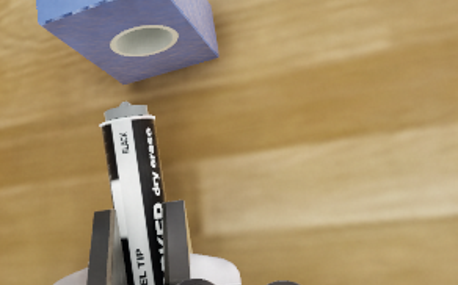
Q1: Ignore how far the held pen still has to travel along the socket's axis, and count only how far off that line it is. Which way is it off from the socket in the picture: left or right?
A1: Left

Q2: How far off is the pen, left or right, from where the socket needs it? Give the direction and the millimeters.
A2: 8.8 mm left

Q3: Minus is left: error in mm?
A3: -8.8 mm

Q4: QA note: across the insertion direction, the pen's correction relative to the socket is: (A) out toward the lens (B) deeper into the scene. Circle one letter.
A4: B

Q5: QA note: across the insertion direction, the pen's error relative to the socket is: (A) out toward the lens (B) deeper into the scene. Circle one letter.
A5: A

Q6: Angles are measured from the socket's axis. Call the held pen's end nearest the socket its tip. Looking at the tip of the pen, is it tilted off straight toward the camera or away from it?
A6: Toward

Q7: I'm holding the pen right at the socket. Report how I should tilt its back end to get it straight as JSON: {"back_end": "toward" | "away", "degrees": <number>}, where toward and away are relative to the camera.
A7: {"back_end": "toward", "degrees": 10}

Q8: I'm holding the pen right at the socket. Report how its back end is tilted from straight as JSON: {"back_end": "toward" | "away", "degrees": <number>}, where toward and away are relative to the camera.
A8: {"back_end": "away", "degrees": 10}
